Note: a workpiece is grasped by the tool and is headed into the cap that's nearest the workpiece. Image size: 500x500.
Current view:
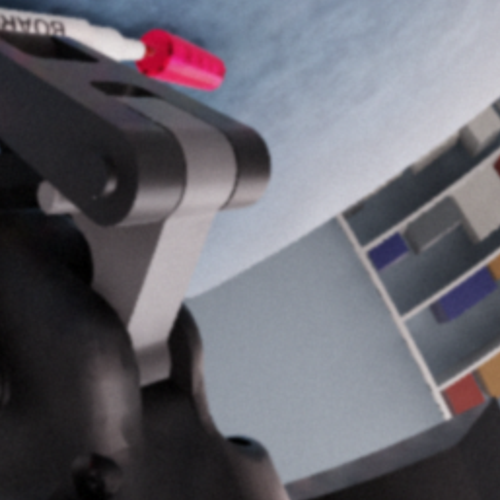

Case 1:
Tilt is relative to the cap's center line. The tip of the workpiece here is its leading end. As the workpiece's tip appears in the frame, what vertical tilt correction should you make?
Tip tilted down
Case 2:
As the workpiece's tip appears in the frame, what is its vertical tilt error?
Tip tilted up
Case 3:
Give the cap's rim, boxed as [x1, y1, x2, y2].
[138, 34, 168, 70]
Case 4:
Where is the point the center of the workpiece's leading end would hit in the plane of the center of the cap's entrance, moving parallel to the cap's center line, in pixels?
x=154, y=52
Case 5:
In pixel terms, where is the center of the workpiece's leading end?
x=154, y=52
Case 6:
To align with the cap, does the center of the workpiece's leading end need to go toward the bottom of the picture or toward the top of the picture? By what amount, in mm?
0 mm
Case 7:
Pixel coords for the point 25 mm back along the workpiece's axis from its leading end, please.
x=97, y=45
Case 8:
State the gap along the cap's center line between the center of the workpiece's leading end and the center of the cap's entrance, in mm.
0 mm
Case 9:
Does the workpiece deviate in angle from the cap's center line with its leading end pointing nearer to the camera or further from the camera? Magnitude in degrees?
nearer, 7 degrees
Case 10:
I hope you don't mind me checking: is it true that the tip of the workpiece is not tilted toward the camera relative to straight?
No
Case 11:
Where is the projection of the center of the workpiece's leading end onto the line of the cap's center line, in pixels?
x=152, y=52
